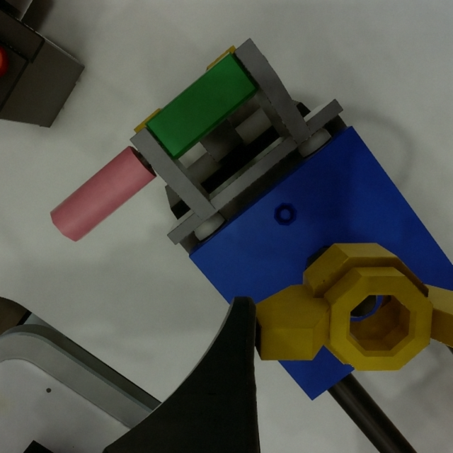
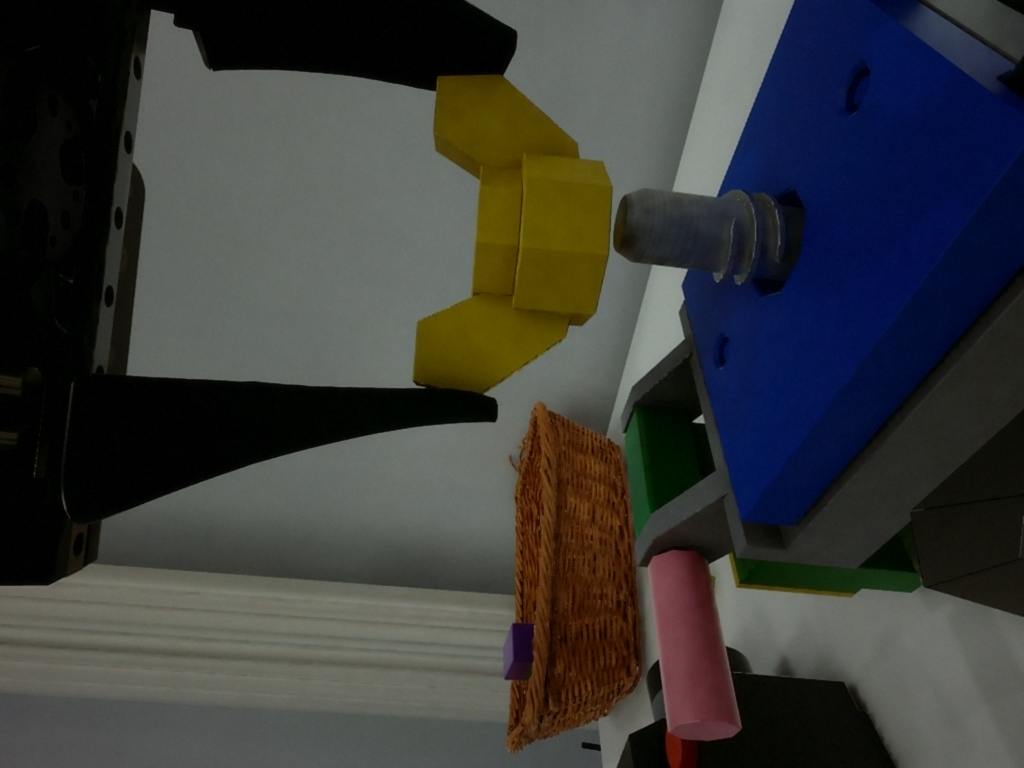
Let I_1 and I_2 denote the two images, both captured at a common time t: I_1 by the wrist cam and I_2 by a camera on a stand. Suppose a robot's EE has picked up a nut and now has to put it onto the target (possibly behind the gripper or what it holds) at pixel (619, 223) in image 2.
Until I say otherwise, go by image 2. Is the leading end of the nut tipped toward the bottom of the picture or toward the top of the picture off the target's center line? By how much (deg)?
Up, 2°
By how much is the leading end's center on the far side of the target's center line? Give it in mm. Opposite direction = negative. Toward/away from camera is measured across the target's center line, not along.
3
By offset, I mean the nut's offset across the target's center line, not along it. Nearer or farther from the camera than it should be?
farther
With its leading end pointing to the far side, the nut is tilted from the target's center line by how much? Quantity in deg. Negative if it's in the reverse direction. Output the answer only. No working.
1
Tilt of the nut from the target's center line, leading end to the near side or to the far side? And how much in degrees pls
Far side, 1°
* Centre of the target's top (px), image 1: [359, 300]
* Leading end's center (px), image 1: [352, 291]
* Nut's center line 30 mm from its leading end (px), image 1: [385, 329]
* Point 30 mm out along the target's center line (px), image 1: [397, 339]
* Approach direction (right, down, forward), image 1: [-0.03, -0.18, 0.98]
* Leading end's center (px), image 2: [594, 247]
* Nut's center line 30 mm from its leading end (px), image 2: [462, 235]
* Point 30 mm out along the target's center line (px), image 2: [483, 206]
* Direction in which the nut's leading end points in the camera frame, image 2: [0.99, 0.07, 0.07]
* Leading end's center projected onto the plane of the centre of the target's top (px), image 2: [612, 249]
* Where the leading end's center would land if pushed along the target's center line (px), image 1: [348, 287]
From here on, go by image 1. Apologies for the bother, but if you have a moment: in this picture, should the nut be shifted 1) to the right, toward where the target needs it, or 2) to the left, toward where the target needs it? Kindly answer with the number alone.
1
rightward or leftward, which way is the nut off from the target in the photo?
leftward
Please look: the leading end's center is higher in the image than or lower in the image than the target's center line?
Higher
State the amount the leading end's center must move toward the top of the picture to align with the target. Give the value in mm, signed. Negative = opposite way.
-5
